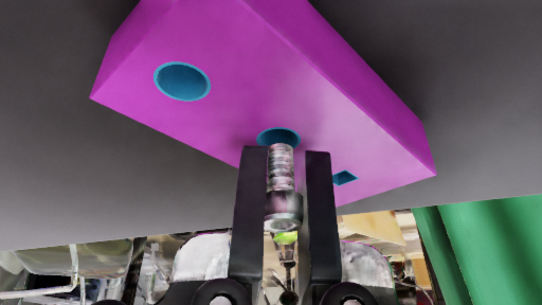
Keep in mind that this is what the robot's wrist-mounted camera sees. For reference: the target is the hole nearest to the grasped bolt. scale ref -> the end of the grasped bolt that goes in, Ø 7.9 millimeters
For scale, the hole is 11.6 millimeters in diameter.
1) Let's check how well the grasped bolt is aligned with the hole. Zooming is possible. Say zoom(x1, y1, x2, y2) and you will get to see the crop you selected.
zoom(220, 100, 390, 270)
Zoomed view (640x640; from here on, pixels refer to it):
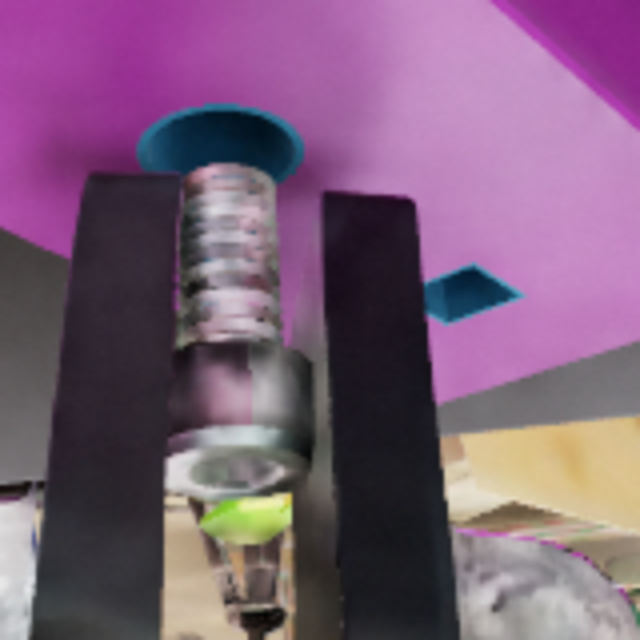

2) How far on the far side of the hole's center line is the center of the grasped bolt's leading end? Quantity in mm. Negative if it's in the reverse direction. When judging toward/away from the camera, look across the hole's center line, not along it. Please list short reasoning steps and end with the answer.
Leading end at (225, 191), hole at (220, 153)
Gap along the axis ≈ 1.9 mm
Pushed straight in, it lands at (225, 171)
Its miss has a component of 18.5 px farther from the camera
Scale that way ≈ 6.88 px/mm
Offset = 18.5 / 6.88 = 2.7 mm
So: 2.7

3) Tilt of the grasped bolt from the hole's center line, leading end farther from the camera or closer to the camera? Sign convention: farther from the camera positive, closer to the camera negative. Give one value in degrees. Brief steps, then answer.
Leading end at (225, 191)
20 mm back along its center line: (233, 426)
If it were straight, that would be at (229, 426)
The difference has a component of 0.5 px closer to the camera
At about 5.21 px/mm, that's 0.5 / 5.21 = 0.1 mm
Its back end leans asin(0.1 / 20) = 0° that way
So: 0
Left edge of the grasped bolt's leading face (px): (176, 192)
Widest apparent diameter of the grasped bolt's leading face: 99 px
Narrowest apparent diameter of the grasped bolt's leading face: 53 px
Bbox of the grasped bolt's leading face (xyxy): [176, 164, 275, 216]
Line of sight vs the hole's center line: 56°
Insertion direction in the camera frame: [0.00, -0.85, 0.53]
